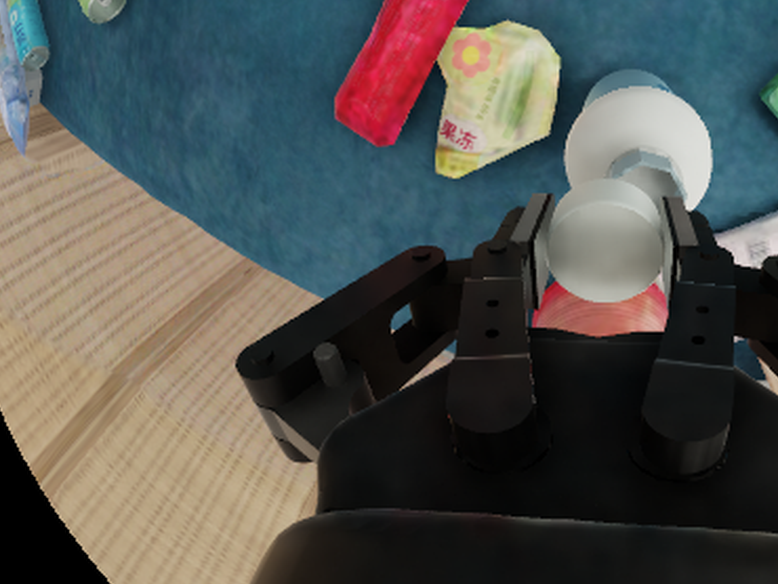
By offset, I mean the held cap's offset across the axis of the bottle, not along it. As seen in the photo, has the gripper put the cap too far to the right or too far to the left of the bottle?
It has put it too far to the left.
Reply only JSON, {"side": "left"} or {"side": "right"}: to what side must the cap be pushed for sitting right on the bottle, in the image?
{"side": "right"}
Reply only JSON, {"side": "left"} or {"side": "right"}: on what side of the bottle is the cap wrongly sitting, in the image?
{"side": "left"}
